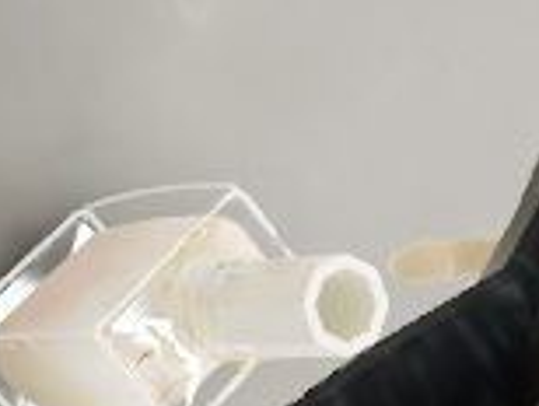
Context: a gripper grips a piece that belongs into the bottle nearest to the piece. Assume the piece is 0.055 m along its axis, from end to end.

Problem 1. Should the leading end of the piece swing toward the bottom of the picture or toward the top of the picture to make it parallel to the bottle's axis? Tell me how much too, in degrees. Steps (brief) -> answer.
Leading end at (398, 262)
10 mm back along its center line: (464, 258)
If it were straight, that would be at (467, 258)
The difference has a component of 0.4 px toward the top of the picture
At about 11.15 px/mm, that's 0.4 / 11.15 = 0.0 mm
Its rear end leans asin(0.0 / 10) = 0° that way
=> 0°
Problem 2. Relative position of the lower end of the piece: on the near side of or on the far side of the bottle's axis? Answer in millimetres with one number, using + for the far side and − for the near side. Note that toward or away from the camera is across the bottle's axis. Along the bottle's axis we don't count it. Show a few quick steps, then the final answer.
Leading end at (398, 262), bottle at (346, 304)
Gap along the axis ≈ 28.6 mm
Pushed straight in, it lands at (226, 274)
Its miss has a component of 118.3 px to the near side
Scale that way ≈ 8.02 px/mm
Offset = 118.3 / 8.02 = 14.8 mm
=> -14.8
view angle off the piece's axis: 36°
